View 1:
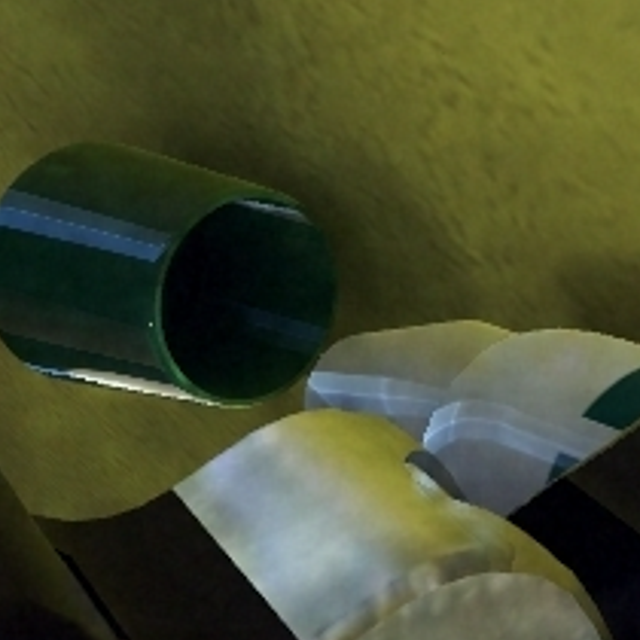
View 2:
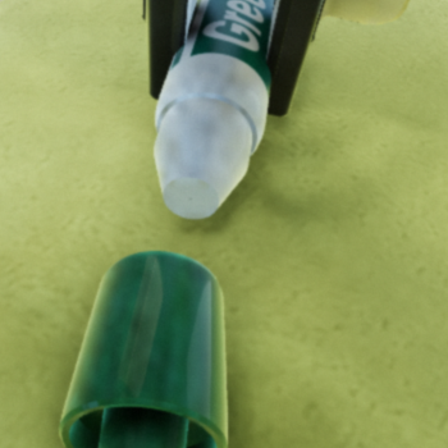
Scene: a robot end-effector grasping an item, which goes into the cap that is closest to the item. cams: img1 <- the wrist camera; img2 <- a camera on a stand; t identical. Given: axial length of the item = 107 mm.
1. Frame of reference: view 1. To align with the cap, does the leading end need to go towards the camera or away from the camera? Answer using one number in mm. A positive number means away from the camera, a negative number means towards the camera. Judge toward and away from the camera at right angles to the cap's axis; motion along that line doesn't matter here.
0.4

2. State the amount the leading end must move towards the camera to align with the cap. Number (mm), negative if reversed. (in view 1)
-0.4

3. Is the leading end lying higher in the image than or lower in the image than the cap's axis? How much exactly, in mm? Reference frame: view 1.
4.5 mm lower

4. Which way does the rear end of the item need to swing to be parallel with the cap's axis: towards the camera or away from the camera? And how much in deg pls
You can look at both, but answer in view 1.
3.3° towards

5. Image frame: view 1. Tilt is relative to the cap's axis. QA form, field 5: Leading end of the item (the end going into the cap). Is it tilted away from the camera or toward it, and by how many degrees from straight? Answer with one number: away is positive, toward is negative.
-3.3°

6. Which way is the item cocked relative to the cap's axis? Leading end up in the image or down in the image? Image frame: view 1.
Up

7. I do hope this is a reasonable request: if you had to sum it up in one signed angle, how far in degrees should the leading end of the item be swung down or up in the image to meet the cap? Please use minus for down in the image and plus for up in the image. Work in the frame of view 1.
-4.1°
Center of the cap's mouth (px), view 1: (249, 298)
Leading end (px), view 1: (353, 393)
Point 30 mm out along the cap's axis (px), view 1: (519, 363)
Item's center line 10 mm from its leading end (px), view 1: (450, 431)
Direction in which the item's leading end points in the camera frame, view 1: [-0.70, -0.17, 0.69]
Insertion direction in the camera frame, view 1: [-0.68, -0.08, 0.73]
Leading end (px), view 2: (190, 198)
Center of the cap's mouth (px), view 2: (161, 292)
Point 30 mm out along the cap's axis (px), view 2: (178, 155)
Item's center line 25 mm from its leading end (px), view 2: (213, 105)
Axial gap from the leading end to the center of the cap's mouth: 15.1 mm
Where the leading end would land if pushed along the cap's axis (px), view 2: (183, 275)
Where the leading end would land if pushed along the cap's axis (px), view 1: (228, 358)

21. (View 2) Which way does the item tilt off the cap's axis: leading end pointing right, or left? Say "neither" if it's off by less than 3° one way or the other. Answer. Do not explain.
Left

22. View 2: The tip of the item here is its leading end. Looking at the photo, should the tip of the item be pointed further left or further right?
It should be pointed further right.
